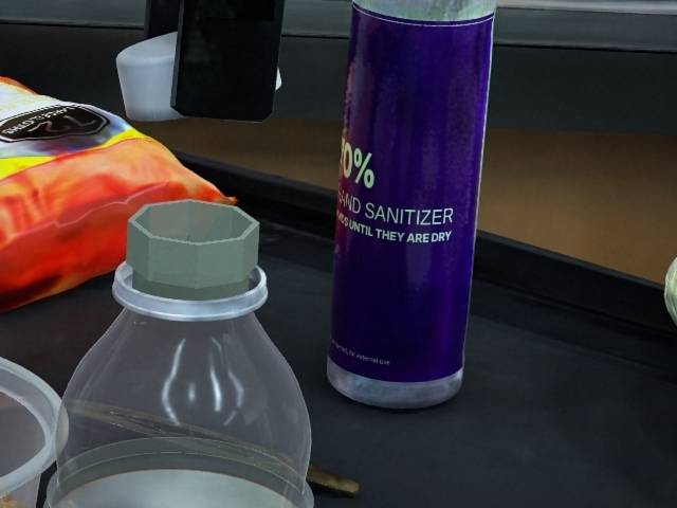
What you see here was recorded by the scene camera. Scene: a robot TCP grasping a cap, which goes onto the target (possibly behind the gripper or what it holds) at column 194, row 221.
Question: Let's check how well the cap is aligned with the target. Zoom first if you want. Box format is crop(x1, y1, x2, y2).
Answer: crop(100, 40, 380, 320)
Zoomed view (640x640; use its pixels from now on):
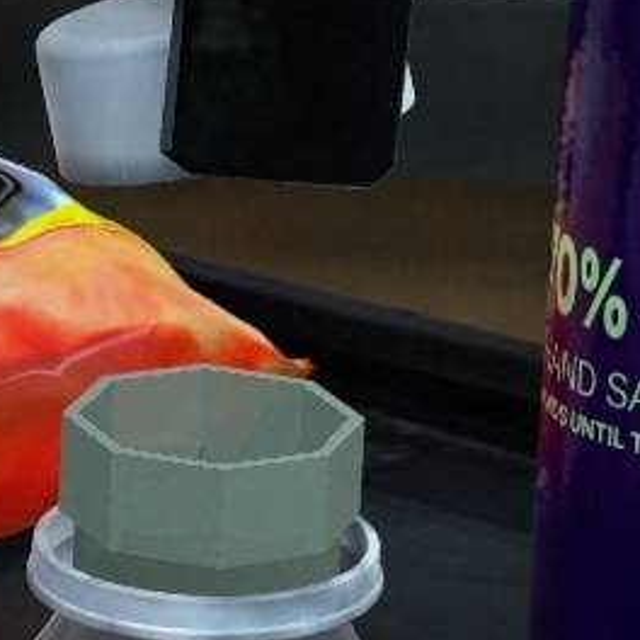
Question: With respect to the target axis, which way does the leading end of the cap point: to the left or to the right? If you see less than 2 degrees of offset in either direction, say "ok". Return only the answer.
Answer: right
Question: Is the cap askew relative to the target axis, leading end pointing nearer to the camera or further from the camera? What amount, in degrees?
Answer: 7 degrees nearer
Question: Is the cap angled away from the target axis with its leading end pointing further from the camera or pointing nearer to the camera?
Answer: nearer
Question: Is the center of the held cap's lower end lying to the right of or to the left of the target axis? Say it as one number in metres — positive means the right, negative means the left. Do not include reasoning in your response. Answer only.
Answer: +0.001
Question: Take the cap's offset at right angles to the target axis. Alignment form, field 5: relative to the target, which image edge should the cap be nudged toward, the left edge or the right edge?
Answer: Left edge
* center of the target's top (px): (214, 414)
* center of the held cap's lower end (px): (238, 137)
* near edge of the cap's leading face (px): (231, 173)
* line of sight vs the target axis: 70 degrees
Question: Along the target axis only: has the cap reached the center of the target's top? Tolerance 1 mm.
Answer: no
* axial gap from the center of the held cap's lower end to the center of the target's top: 0.028 m
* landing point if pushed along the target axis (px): (225, 410)
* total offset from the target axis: 0.002 m
